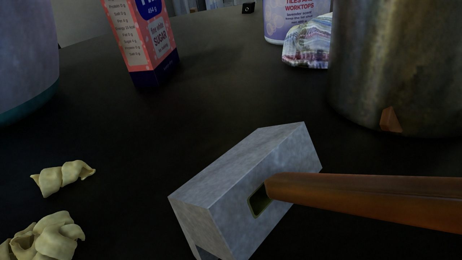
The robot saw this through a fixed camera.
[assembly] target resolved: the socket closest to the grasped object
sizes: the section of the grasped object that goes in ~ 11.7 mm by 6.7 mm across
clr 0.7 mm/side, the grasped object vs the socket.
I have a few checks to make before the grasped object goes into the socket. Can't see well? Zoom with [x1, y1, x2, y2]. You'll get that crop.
[190, 80, 370, 260]
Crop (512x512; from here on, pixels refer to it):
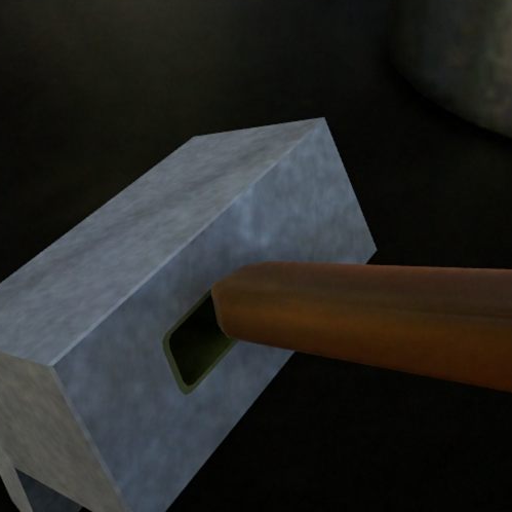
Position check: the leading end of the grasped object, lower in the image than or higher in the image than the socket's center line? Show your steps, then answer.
Leading end at (229, 295), socket at (205, 335)
Gap along the axis ≈ 6.1 mm
Pushed straight in, it lands at (196, 292)
Its miss has a component of 41.8 px up in the image
Scale that way ≈ 7.44 px/mm
Offset = 41.8 / 7.44 = 5.6 mm
=> Higher
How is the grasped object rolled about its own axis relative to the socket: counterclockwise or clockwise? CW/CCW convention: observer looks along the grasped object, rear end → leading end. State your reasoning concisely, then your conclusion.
Across its leading end, its midline runs from (223, 273) to (235, 317)
Matched to the socket, that would run from (220, 275) to (238, 315)
So it's rolled about 12° clockwise
=> Clockwise
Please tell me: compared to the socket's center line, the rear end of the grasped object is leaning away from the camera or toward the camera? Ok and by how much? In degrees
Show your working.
If it were straight, the grasped object would be seen about 47° from end-on
It's seen about 48° from end-on
Its rear end leans 48 - 47 = 1° away from the camera, so its leading end points toward the camera
=> Away, 1°
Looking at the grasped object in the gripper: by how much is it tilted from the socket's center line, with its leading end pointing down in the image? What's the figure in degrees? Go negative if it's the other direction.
-1
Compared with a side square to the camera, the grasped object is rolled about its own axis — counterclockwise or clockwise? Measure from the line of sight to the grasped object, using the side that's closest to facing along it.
Counterclockwise
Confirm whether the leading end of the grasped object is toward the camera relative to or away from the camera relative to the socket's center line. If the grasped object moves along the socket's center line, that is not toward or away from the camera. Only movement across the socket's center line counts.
Toward
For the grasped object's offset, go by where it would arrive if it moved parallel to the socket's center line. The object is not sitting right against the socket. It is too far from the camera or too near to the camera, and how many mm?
Too near to the camera, by 2.5 mm.
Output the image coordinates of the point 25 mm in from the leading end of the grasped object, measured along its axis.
(412, 319)
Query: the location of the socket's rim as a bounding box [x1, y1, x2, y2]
[169, 289, 238, 385]
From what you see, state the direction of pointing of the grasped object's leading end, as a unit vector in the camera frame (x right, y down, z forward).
[-0.62, 0.08, 0.78]
